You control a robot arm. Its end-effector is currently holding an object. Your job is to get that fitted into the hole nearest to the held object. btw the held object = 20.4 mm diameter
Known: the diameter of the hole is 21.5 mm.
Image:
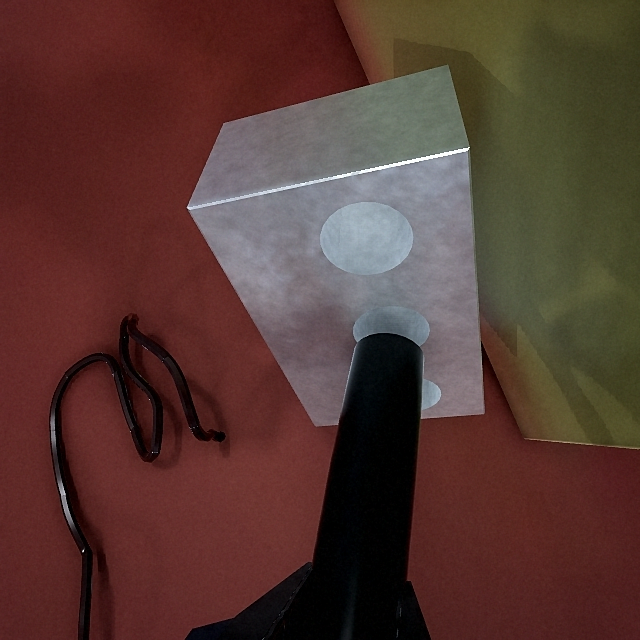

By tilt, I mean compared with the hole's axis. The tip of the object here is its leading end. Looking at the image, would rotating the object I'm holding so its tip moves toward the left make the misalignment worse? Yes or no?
No

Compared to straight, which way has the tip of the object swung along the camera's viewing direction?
Toward the camera

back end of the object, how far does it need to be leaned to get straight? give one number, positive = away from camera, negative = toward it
-2°

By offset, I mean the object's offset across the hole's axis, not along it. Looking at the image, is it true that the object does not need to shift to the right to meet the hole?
No

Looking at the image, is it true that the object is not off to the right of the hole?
Yes

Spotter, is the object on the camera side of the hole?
No

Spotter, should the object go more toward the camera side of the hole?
Yes

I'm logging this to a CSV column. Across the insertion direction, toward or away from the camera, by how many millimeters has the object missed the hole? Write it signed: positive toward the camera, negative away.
-3.0
